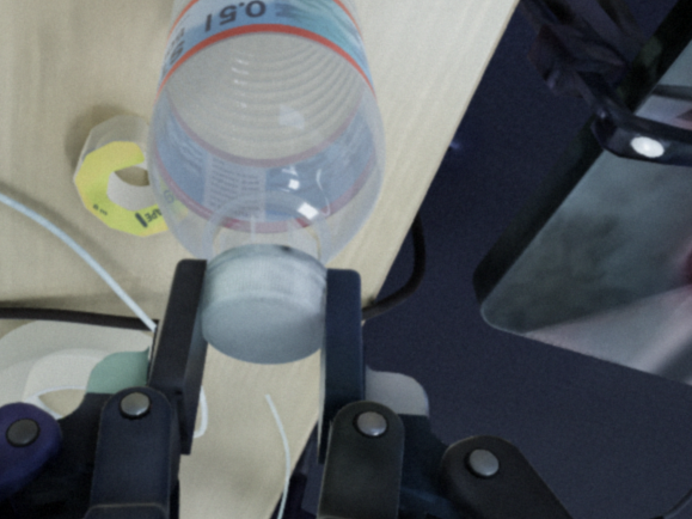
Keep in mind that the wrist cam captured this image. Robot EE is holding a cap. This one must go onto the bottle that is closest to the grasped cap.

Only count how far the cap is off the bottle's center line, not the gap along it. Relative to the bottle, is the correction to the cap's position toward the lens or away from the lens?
Away from the lens
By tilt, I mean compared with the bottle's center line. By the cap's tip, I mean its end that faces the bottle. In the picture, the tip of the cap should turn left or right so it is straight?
left
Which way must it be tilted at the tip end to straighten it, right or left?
left
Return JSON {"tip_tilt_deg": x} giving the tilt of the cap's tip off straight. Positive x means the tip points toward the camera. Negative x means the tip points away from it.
{"tip_tilt_deg": 10}
